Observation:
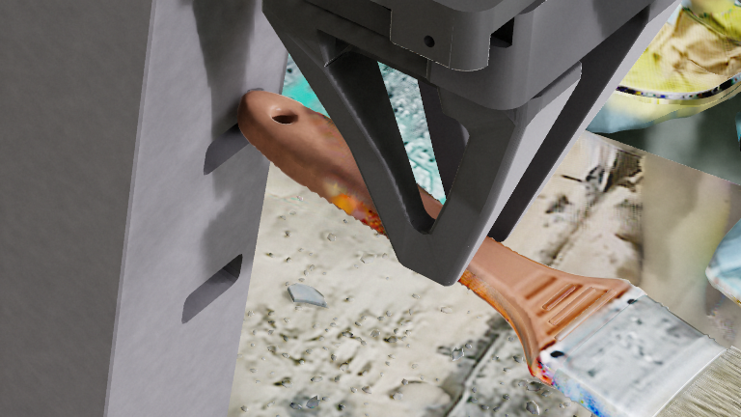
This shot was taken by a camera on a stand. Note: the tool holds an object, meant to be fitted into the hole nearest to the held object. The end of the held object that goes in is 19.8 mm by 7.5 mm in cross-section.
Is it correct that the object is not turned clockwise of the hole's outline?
No
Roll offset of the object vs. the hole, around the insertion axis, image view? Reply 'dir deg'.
cw 8
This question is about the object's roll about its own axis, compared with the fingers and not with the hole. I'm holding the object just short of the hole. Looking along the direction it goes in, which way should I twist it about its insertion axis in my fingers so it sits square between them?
Counterclockwise
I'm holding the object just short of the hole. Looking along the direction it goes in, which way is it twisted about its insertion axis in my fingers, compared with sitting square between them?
Clockwise
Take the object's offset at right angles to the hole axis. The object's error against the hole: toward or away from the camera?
Toward
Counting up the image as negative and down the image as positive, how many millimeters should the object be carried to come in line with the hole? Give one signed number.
+8.2 mm
